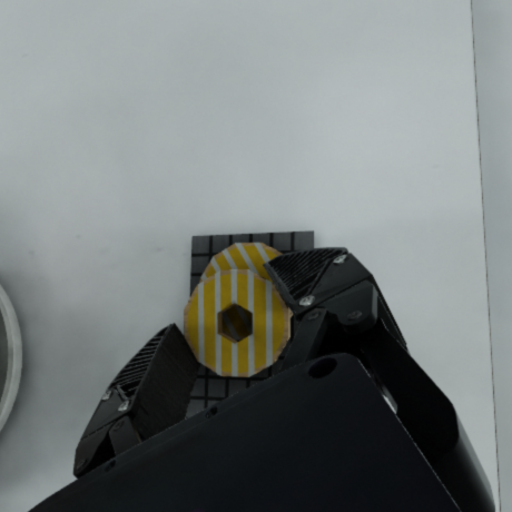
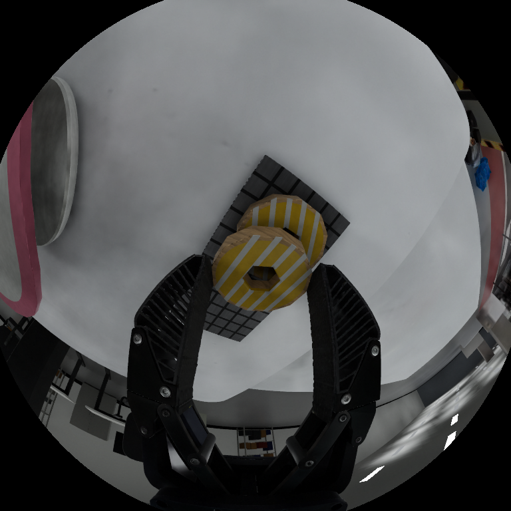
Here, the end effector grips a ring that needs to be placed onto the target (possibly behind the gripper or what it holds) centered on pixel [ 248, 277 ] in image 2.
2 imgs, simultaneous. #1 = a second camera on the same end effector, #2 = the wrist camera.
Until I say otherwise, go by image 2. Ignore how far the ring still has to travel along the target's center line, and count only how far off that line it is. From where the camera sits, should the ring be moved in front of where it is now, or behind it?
behind

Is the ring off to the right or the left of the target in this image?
The right

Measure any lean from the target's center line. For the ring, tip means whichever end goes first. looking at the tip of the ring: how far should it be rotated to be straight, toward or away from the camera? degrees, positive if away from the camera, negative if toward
+4°

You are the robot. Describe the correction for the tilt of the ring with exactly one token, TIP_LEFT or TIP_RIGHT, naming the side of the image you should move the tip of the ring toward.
TIP_LEFT
